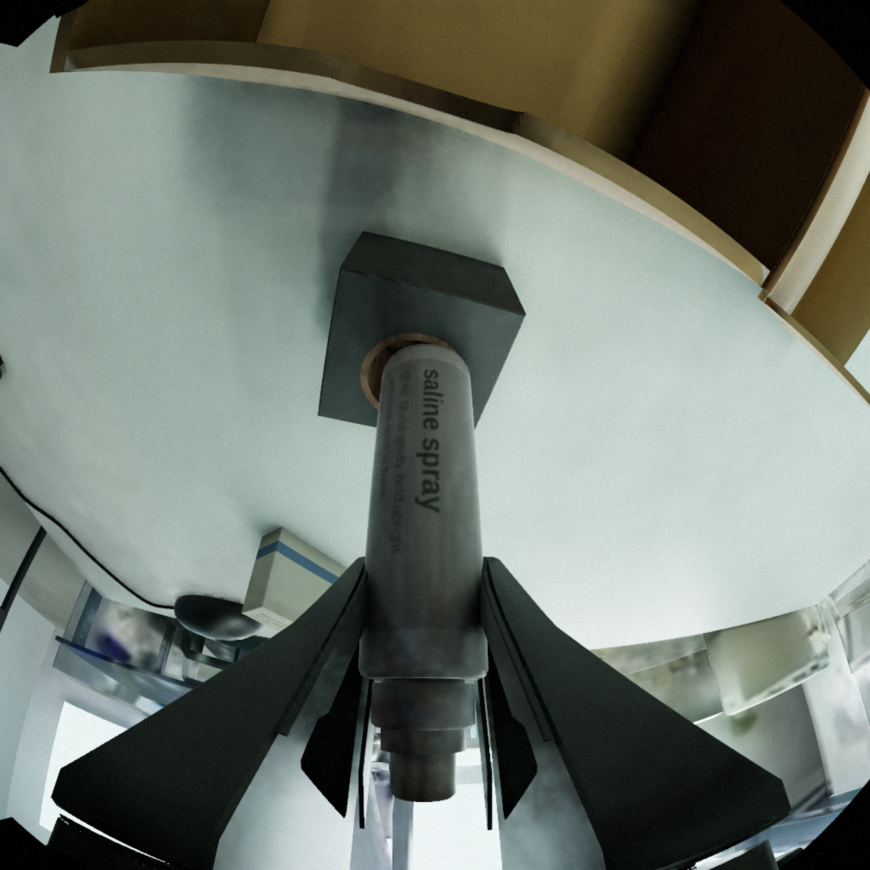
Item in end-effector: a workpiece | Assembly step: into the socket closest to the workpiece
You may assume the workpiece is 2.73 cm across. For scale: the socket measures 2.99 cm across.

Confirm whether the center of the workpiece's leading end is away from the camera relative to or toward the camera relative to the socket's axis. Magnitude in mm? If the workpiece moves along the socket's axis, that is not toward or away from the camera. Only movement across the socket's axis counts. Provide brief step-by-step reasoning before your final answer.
Leading end at (426, 373), socket at (413, 380)
Gap along the axis ≈ 2.2 mm
Pushed straight in, it lands at (426, 369)
Its miss has a component of 11.4 px toward the camera
Scale that way ≈ 2.56 px/mm
Offset = 11.4 / 2.56 = 4.5 mm
Final answer: Toward, 4.5 mm
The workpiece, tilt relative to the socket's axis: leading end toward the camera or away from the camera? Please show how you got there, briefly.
If it were straight, the workpiece would be seen about 33° from end-on
It's seen about 45° from end-on
Its back end leans 45 - 33 = 12° away from the camera, so its leading end points toward the camera
Final answer: Toward
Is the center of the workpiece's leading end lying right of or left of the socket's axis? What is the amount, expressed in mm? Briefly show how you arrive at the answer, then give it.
Leading end at (426, 373), socket at (413, 380)
Gap along the axis ≈ 2.2 mm
Pushed straight in, it lands at (426, 369)
Its miss has a component of 12.8 px right
Scale that way ≈ 3.08 px/mm
Offset = 12.8 / 3.08 = 4.2 mm
Final answer: Right, 4.2 mm
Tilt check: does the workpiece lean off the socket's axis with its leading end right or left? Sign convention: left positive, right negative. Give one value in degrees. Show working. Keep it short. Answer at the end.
Leading end at (426, 373)
50 mm back along its center line: (424, 517)
If it were straight, that would be at (424, 495)
The difference has a component of 1.4 px right
At about 4.23 px/mm, that's 1.4 / 4.23 = 0.3 mm
Its back end leans asin(0.3 / 50) = 0° that way
Final answer: 0
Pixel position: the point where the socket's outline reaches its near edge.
(414, 340)
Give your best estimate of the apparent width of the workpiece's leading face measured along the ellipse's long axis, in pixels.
84 px
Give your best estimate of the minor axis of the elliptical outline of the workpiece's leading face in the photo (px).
60 px
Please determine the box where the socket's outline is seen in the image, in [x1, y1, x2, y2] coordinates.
[367, 340, 458, 415]
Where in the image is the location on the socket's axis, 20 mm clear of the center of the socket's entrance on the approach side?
(410, 419)
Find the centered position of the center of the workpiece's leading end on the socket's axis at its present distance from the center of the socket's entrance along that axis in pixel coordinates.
(412, 384)
